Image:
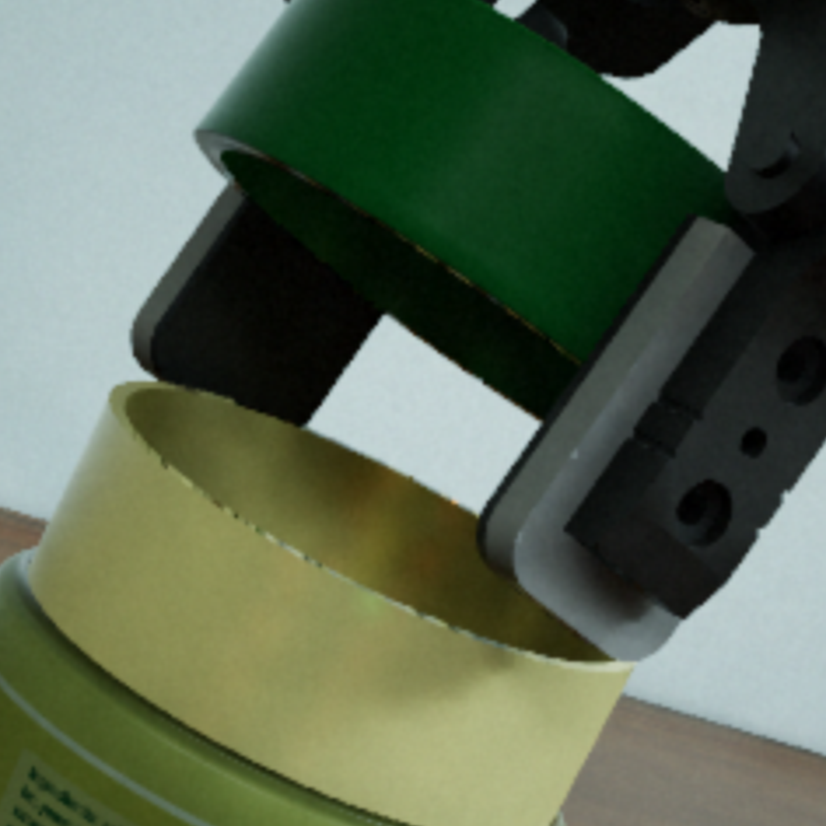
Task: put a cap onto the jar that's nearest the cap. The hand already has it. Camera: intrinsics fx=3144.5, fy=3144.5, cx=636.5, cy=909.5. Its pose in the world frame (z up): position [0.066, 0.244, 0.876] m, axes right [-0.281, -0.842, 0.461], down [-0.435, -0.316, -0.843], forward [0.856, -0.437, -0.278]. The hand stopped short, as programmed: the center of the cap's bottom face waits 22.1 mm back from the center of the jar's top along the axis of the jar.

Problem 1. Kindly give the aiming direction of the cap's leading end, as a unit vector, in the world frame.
[-0.20, 0.21, -0.96]
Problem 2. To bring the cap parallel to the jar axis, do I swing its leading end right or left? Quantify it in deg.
8 degrees right
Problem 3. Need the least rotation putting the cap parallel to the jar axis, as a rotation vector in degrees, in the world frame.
[-12, -11, 0]
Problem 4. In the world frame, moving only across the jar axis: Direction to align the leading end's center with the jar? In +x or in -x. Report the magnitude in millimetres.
0 mm
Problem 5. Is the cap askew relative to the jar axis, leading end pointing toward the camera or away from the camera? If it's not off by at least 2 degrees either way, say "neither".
Toward
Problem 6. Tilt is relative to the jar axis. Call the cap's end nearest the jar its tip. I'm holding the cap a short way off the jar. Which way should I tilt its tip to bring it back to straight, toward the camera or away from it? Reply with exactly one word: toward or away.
away
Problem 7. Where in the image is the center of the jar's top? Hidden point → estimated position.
(379, 522)
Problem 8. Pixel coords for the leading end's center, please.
(470, 333)
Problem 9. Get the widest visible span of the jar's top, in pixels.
590
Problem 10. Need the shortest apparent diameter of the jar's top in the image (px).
124
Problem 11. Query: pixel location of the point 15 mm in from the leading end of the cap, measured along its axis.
(553, 213)
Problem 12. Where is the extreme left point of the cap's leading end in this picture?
(192, 136)
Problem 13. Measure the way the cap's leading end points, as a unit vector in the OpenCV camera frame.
[-0.56, 0.83, 0.00]
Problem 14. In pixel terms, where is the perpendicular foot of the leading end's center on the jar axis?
(473, 334)
